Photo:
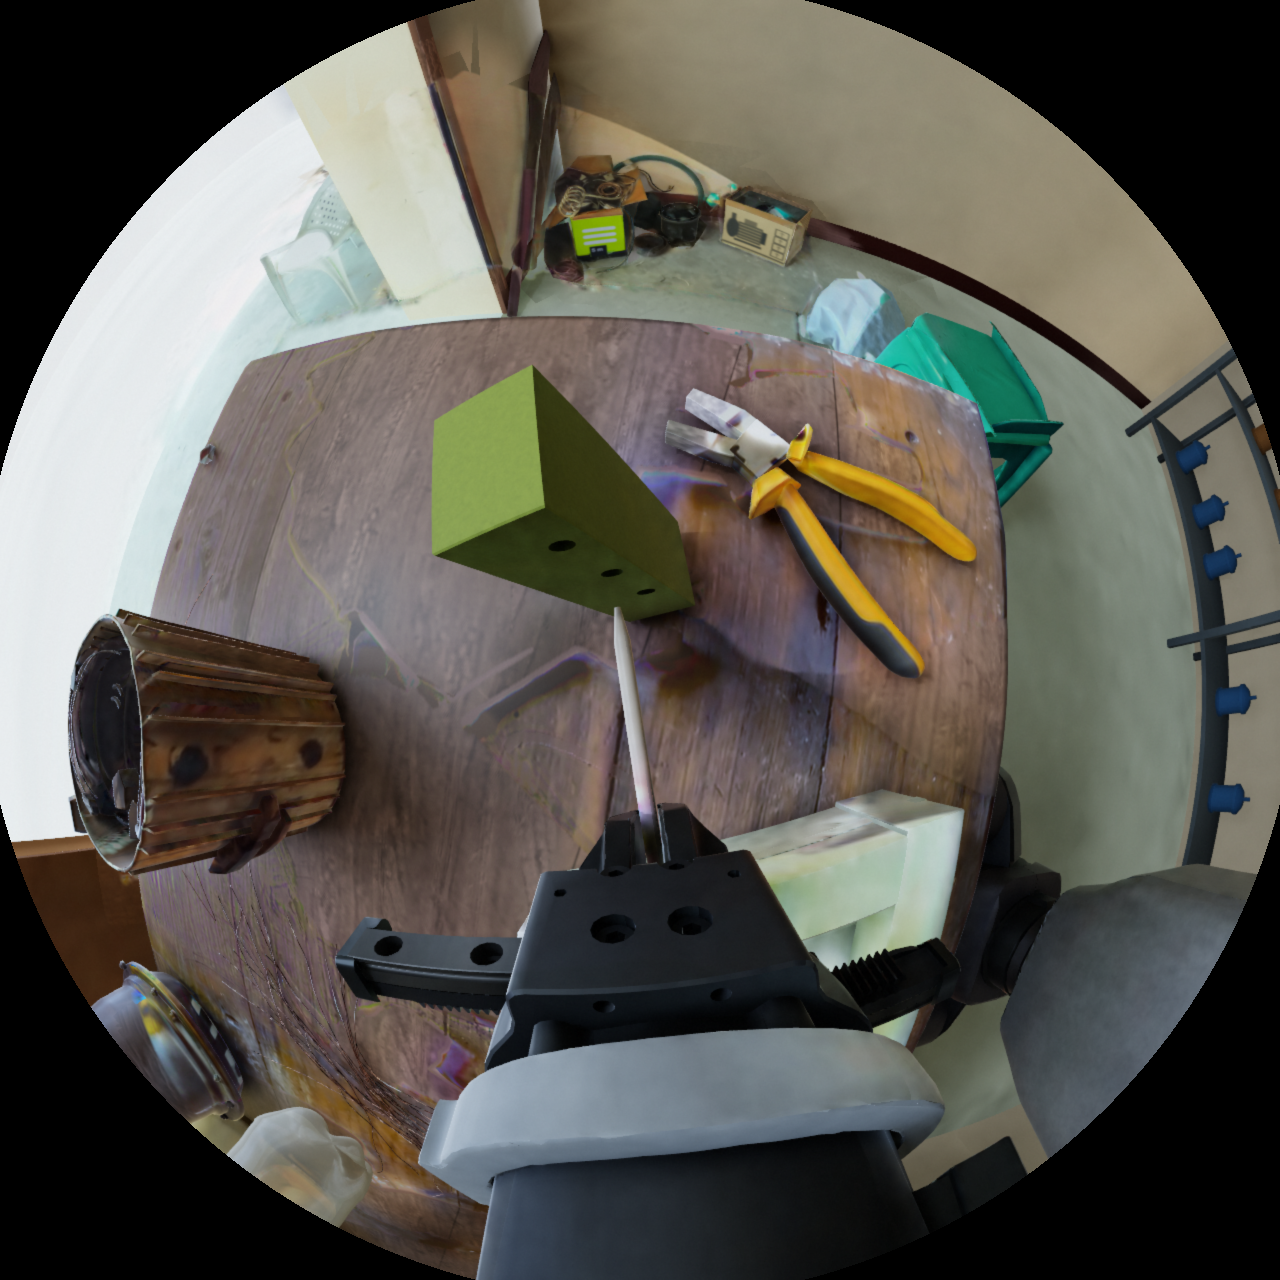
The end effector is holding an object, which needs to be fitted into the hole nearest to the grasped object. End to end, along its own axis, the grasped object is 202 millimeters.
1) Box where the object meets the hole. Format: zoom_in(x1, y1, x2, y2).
zoom_in(550, 560, 670, 680)
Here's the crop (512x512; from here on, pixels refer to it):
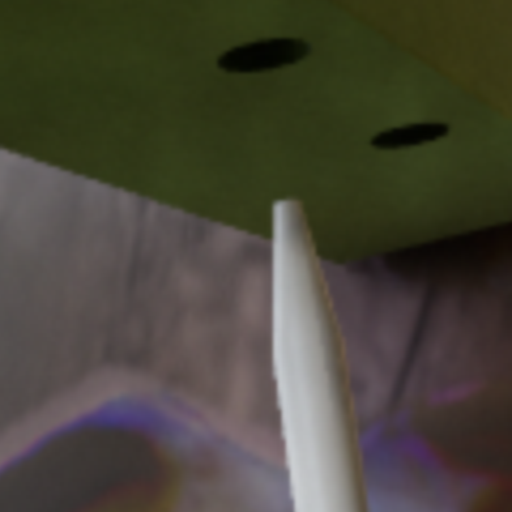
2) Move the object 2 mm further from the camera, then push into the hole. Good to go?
Not yet. That move goes the wrong way. Swing the object's back end 4° further from the camera, pivoting on its leading end. Move the object 2 mm nearer to the camera. Then push it straight in.
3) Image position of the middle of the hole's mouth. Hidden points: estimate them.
[264, 55]
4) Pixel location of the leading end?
[287, 203]
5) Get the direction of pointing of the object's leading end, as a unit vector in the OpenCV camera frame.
[-0.16, -0.96, 0.24]
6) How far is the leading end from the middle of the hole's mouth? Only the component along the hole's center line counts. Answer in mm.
12 mm
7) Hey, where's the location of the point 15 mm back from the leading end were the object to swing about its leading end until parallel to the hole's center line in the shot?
[318, 388]
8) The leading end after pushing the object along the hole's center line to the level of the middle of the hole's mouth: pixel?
[264, 62]
